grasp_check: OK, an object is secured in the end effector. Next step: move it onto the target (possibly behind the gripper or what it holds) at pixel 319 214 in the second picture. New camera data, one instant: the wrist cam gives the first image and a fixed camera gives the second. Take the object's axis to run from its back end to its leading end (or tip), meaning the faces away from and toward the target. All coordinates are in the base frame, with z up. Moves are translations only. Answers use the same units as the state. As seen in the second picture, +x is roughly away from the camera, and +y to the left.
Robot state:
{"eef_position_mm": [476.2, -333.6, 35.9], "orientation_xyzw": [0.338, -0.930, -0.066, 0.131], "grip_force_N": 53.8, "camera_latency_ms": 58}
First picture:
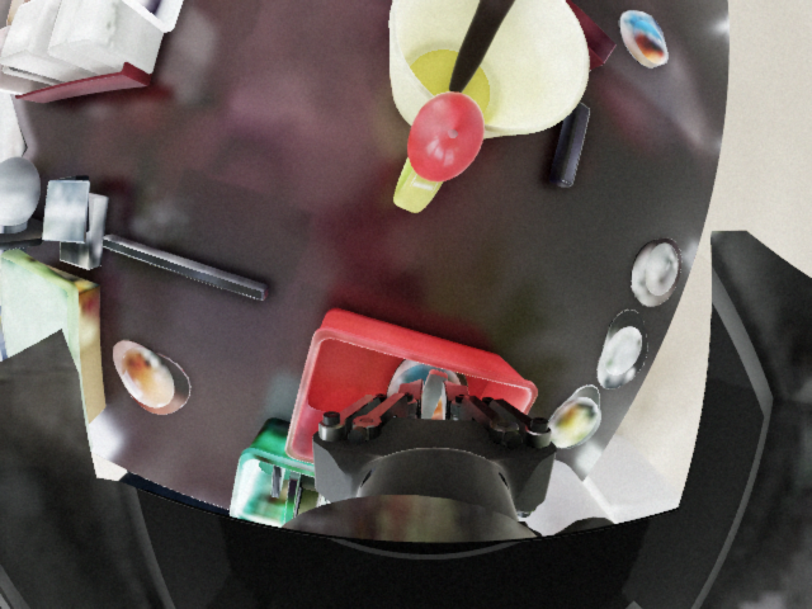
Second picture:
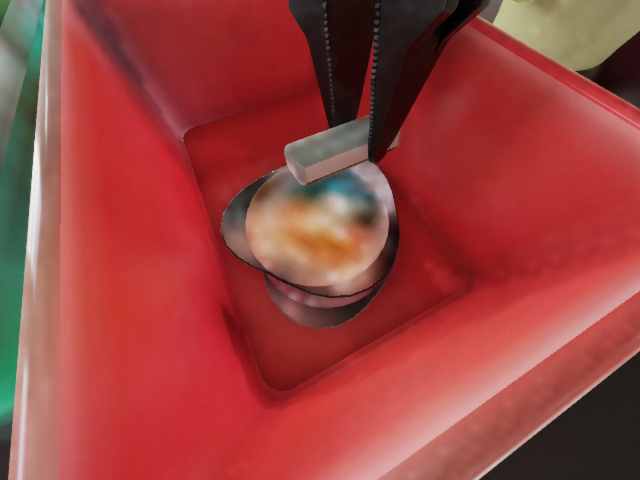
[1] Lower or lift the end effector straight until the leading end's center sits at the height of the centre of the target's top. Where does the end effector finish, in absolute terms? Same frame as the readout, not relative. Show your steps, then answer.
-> Now at [476.2, -333.6, 35.9]
Move by [0.0, 0.0, -14.9]
x: 476.2 + 0.0 = 476.2
y: -333.6 + 0.0 = -333.6
z: 35.9 - 14.9 = 21.0
Final answer: [476.2, -333.6, 21.0]
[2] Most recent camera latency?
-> 58 ms
